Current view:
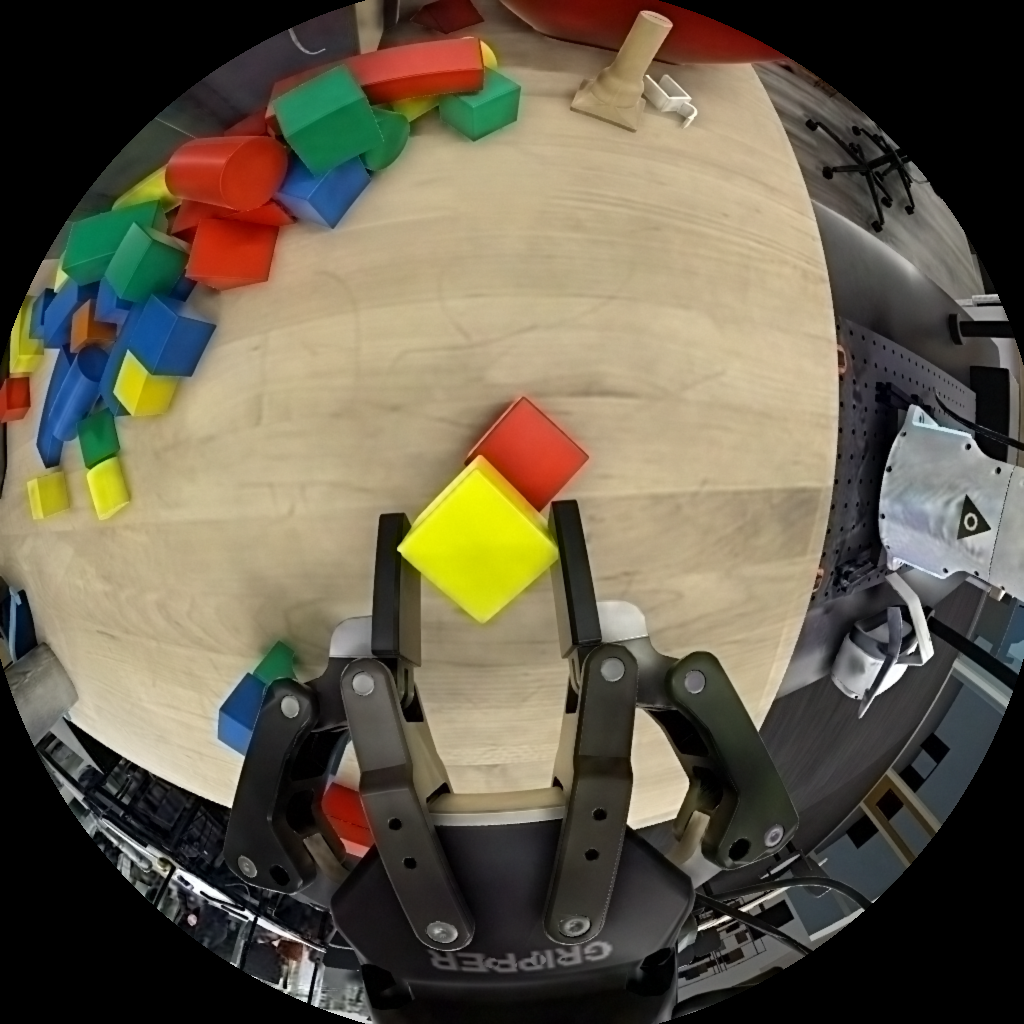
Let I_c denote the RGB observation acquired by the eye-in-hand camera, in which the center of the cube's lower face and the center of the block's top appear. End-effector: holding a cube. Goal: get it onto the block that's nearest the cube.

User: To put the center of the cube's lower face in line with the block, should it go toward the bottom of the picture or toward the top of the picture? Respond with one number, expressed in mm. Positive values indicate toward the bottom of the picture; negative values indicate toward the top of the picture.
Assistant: -17.9

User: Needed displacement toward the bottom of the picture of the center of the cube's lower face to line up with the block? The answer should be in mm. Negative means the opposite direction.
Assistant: -17.9

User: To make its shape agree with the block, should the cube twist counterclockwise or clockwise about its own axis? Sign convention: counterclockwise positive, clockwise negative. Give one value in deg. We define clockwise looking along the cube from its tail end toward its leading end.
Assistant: 4

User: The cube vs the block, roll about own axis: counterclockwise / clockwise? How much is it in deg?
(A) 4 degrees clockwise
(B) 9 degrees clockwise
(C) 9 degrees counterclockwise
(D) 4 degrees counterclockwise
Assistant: A
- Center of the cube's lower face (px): (482,519)
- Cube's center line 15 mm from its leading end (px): (480,534)
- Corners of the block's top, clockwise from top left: (523,394), (591,457), (531,522), (462,463)
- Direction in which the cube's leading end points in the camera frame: [-0.05, -0.26, 0.96]

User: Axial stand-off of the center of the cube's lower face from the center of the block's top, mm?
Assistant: Hard to tell when looking along the axis: probably 2 to 15 mm. A side view would help.
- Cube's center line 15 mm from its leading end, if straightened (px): (481,534)
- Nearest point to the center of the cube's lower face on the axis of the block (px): (529,462)
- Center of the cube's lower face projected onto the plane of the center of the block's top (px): (482,514)
